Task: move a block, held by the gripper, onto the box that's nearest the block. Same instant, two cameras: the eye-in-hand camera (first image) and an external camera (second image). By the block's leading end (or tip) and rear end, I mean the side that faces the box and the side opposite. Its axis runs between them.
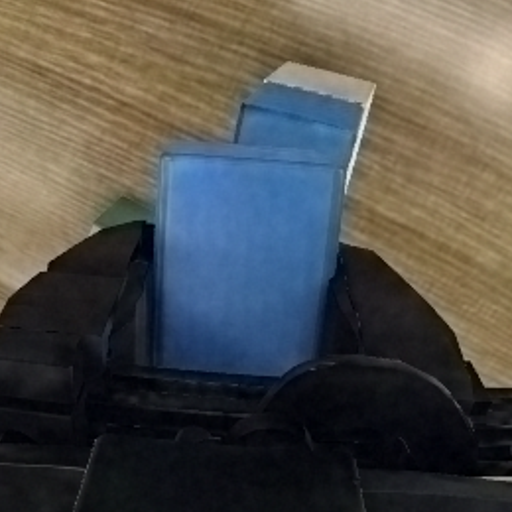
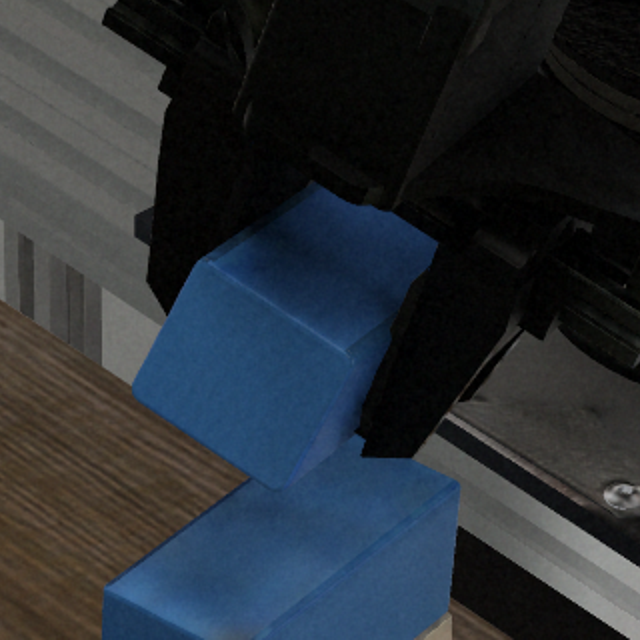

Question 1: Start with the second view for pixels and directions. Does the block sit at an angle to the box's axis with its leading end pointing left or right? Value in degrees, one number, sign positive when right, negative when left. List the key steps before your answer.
Leading end at [287, 383]
20 mm back along its center line: [335, 287]
If it were straight, that would be at [290, 283]
The difference has a component of 44.9 px right
At about 6.27 px/mm, that's 44.9 / 6.27 = 7.2 mm
Its rear end leans asin(7.2 / 20) = 21° that way, so its leading end points left
Final answer: -21

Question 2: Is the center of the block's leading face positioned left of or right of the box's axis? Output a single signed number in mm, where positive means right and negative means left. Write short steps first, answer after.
Leading end at [287, 383], box at [285, 531]
Gap along the axis ≈ 31.2 mm
Pushed straight on, it lands at [283, 532]
Its miss has a component of 1.6 px left
Scale that way ≈ 6.02 px/mm
Offset = 1.6 / 6.02 = 0.3 mm
Final answer: -0.3

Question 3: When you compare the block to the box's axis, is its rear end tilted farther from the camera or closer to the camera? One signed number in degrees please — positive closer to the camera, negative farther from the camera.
-4

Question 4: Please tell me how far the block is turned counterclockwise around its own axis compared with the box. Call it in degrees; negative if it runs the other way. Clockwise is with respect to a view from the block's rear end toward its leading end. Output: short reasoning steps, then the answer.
Across its leading end, its midline runs from [214, 333] to [361, 433]
Matched to the box, that would run from [221, 329] to [354, 437]
So it's rolled about 9° counterclockwise
Final answer: 9
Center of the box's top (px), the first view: [270, 226]
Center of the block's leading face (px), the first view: [233, 286]
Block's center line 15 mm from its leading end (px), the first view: [233, 311]
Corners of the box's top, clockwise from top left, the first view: [239, 98], [358, 133], [295, 337], [197, 302]
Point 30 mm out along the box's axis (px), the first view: [235, 282]
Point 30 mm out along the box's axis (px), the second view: [289, 388]
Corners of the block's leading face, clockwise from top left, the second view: [125, 396], [296, 274], [440, 370], [277, 500]
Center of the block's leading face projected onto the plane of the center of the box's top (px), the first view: [269, 227]

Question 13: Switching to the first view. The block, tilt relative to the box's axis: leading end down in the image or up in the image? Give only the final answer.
Down

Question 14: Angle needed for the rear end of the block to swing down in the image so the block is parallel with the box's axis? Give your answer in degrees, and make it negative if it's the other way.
12

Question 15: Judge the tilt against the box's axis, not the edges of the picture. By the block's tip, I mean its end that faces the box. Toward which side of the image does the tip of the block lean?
Left

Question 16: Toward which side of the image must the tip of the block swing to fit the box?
Right
